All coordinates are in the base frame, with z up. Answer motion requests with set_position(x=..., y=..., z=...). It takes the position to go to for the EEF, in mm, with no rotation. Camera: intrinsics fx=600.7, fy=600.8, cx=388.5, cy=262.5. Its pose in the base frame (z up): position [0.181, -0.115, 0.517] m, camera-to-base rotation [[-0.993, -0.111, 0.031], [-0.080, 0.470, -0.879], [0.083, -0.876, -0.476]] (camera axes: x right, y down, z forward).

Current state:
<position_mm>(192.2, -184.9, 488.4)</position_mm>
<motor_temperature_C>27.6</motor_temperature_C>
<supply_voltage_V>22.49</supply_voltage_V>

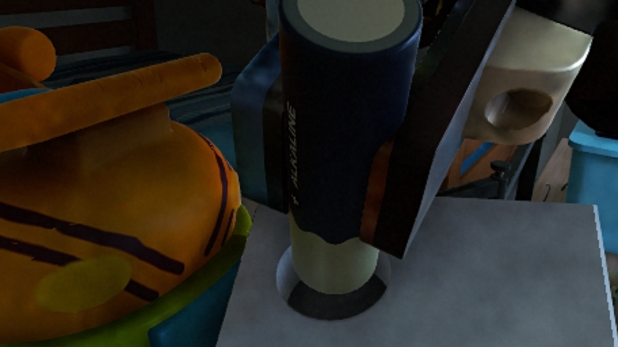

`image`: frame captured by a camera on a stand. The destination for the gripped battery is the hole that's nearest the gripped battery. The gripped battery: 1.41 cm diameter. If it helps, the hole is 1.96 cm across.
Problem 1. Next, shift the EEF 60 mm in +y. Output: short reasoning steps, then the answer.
Now at (192.2, -184.9, 488.4)
Move by (0.0, 60.0, 0.0)
x: 192.2 + 0.0 = 192.2
y: -184.9 + 60.0 = -124.9
z: 488.4 + 0.0 = 488.4
=> set_position(x=192.2, y=-124.9, z=488.4)

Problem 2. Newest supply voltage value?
22.49 V

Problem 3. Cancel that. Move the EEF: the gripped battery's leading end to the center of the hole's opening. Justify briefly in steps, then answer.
Now at (192.2, -184.9, 488.4)
Move by (0.1, -0.4, -2.2)
x: 192.2 + 0.1 = 192.3
y: -184.9 - 0.4 = -185.3
z: 488.4 - 2.2 = 486.2
=> set_position(x=192.3, y=-185.3, z=486.2)
